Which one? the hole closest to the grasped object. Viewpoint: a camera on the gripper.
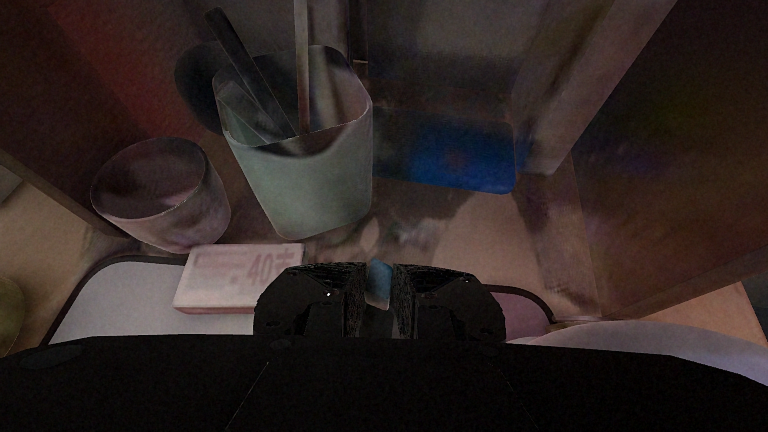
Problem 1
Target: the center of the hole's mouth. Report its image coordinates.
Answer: (377, 321)
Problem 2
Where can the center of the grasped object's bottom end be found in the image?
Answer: (379, 290)
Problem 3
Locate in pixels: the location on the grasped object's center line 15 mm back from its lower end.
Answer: (379, 277)
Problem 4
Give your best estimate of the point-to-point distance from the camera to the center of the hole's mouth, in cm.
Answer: 17.3 cm
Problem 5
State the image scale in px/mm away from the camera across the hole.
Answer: 2.0
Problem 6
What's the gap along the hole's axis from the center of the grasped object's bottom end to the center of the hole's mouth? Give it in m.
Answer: Unclear when looking along the axis: probably 0.0000 to 0.0150 m. A look from the side would settle it.
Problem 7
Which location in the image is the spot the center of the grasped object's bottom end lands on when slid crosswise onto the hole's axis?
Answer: (377, 318)
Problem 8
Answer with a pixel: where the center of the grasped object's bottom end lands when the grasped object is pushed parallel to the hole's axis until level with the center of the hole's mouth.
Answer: (379, 294)
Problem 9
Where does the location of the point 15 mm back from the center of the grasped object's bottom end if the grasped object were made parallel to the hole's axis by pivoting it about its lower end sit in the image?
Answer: (379, 280)
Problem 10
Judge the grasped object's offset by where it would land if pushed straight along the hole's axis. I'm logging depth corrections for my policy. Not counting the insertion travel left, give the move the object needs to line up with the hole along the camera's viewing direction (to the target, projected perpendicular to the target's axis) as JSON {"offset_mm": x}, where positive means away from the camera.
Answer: {"offset_mm": -14.1}
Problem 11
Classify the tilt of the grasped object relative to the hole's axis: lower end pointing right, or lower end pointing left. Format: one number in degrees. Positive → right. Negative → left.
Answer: -1
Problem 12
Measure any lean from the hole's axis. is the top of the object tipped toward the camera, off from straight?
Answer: no
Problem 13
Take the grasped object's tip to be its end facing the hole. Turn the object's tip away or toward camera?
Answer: away
